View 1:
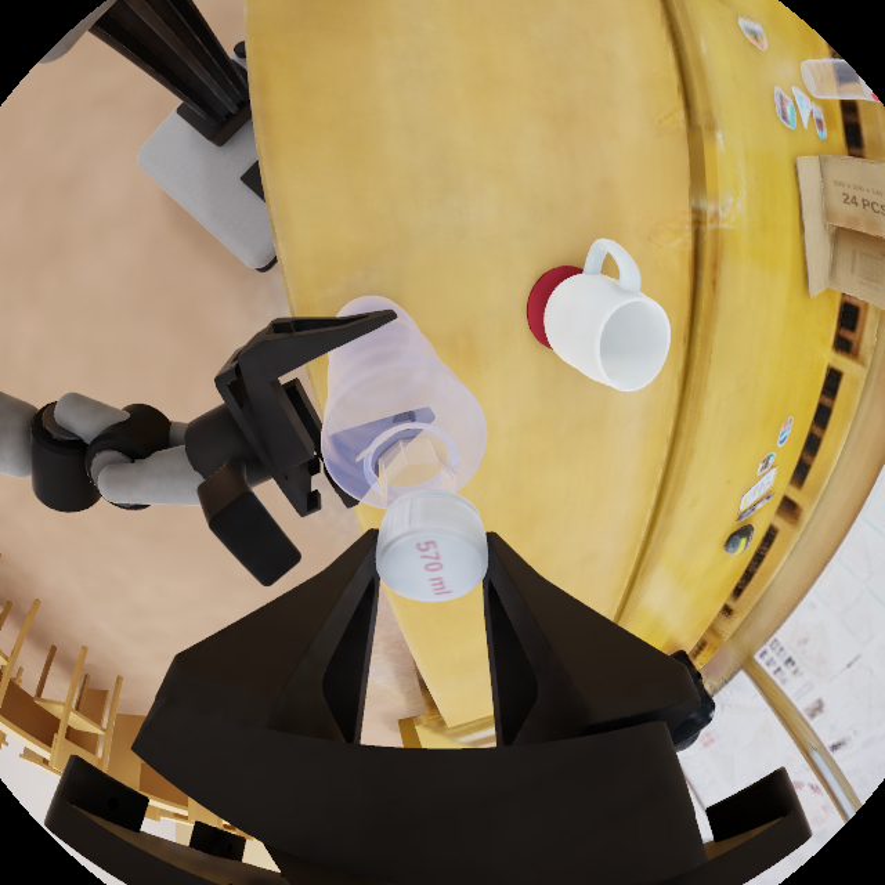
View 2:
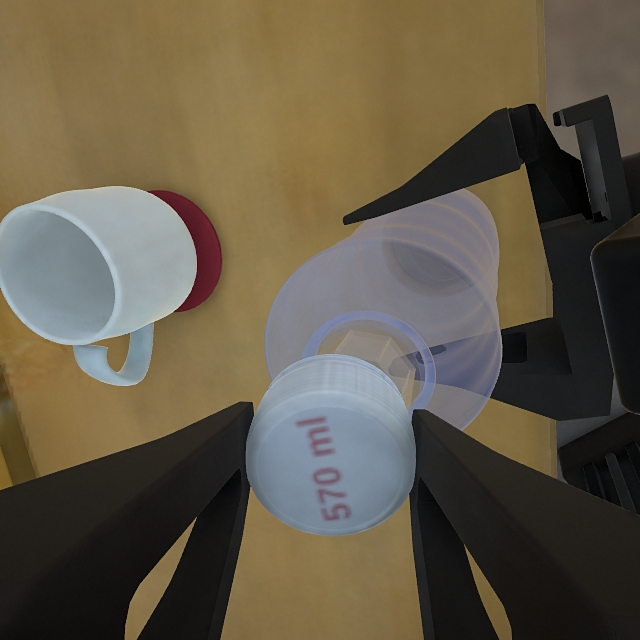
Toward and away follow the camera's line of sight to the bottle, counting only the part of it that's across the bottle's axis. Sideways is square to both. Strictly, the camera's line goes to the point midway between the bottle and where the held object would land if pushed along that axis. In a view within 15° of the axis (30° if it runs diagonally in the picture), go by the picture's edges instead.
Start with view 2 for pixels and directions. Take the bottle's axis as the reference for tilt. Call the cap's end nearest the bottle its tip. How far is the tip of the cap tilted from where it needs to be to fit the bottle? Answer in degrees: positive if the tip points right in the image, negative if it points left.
-12.8°
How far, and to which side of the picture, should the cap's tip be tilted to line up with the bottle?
12.8° to the right
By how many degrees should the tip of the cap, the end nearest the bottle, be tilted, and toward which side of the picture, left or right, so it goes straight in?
12.8° to the right
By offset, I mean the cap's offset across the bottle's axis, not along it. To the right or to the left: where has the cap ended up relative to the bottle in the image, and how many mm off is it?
To the left, 1.9 mm
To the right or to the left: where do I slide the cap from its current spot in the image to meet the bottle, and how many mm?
To the right, 1.9 mm
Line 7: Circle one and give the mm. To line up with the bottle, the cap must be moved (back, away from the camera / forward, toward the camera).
Back, away from the camera, 2.5 mm
